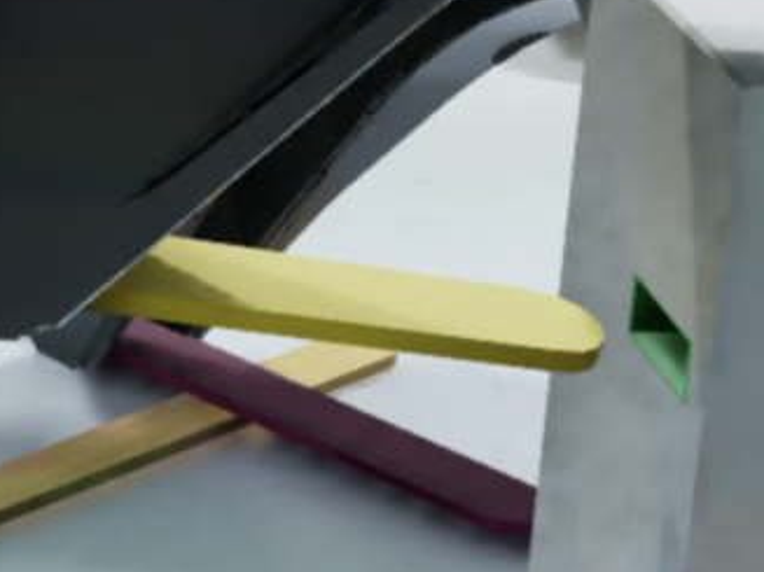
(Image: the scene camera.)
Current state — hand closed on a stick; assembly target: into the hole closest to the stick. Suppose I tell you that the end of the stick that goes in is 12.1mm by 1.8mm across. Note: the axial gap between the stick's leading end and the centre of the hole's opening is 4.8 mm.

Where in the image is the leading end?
(598, 337)

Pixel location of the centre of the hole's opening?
(659, 337)

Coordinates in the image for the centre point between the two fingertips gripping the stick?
(56, 290)

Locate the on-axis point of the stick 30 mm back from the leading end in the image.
(220, 284)

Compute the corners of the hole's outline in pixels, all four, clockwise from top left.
(636, 277), (689, 342), (682, 399), (630, 332)

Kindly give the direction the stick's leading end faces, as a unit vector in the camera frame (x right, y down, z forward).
[0.93, 0.12, 0.34]

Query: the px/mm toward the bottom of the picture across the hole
13.0

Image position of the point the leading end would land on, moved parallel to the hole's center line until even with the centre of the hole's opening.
(658, 338)

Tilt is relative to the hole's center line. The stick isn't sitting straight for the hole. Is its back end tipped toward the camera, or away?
Toward

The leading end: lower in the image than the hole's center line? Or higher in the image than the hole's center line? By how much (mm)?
lower, 0.1 mm

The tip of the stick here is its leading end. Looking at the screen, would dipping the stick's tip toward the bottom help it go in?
No

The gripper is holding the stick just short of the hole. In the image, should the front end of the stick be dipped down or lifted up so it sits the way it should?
up

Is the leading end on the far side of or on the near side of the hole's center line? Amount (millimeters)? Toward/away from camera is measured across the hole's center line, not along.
0.0 mm

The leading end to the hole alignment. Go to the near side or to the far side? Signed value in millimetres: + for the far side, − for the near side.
0.0

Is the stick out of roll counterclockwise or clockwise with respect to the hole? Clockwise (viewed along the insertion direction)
clockwise

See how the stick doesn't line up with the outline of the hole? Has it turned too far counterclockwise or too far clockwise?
clockwise

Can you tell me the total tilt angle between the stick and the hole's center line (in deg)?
8 deg
